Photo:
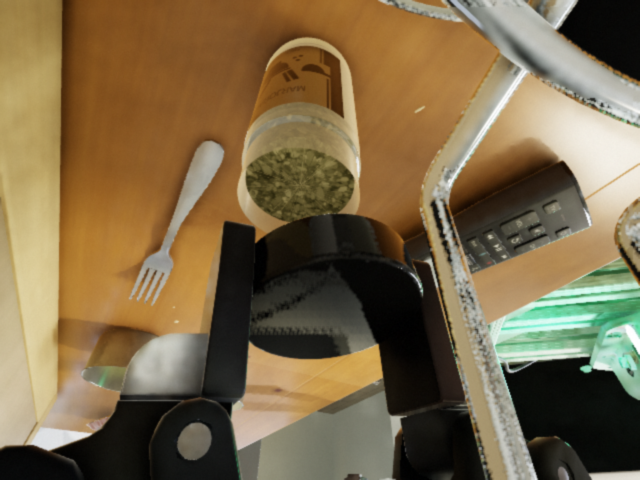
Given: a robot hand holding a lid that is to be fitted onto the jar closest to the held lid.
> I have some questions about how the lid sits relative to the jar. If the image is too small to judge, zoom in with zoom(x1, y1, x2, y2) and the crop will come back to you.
zoom(180, 100, 460, 380)
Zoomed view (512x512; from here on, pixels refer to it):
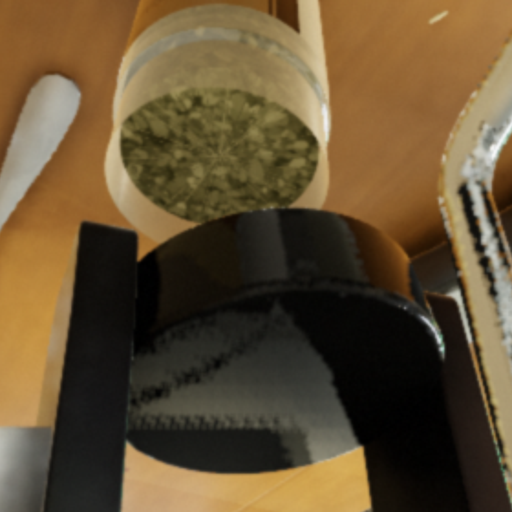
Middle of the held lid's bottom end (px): (264, 322)
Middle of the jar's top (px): (219, 156)
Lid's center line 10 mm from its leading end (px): (275, 381)
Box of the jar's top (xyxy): [119, 66, 319, 226]
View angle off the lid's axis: 53°
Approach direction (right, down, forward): [0.01, -0.74, 0.67]
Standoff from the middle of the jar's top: 37.3 mm
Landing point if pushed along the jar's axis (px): (265, 159)
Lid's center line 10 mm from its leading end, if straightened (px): (264, 383)
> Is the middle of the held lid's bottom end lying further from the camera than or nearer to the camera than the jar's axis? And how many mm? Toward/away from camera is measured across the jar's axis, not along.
Further, 0.4 mm
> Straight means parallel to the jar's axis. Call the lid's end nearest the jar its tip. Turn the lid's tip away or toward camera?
toward
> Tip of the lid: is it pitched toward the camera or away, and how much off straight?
Away, 2°
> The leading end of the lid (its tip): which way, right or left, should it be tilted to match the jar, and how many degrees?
Right, 8°
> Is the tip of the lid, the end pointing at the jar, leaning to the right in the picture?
No
